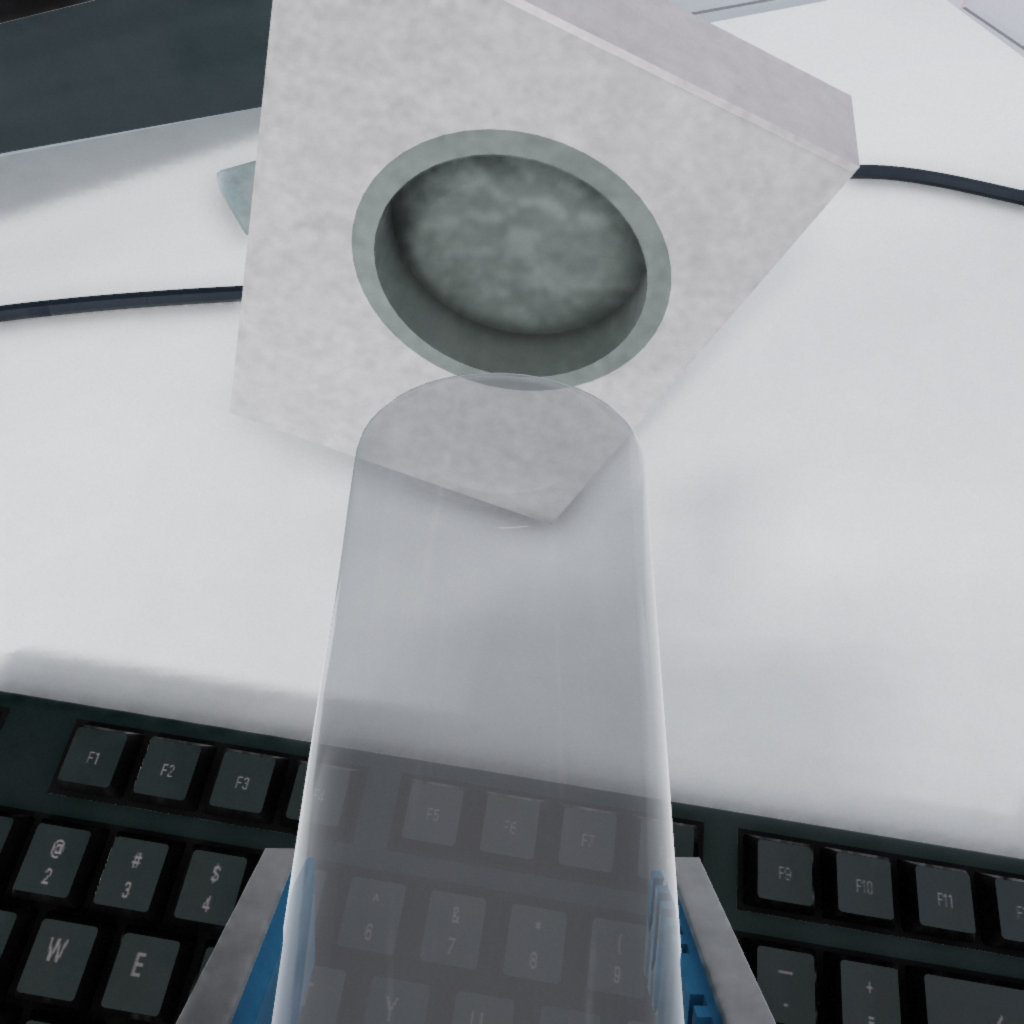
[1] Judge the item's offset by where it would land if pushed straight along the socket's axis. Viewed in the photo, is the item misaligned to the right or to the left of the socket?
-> Right

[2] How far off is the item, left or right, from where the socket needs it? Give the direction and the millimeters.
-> 7 mm right

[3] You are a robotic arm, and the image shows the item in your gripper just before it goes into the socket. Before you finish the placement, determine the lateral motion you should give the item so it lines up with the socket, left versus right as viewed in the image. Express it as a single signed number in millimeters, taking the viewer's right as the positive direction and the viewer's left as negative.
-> -7 mm

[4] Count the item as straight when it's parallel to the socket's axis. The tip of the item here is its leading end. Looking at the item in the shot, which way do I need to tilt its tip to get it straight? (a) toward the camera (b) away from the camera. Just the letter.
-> b

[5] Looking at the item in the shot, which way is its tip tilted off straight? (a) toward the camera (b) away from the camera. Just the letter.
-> a

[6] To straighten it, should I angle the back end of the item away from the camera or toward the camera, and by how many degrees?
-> Toward the camera, 2.2 degrees

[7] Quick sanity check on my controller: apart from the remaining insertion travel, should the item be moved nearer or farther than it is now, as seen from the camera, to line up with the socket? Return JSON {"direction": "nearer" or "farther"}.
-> {"direction": "nearer"}

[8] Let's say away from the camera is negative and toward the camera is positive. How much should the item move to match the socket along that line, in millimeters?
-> +13 mm

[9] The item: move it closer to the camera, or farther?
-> Closer

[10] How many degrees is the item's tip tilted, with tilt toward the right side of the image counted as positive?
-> -8.4°

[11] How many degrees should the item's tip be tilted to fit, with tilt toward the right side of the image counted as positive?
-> 8.4°
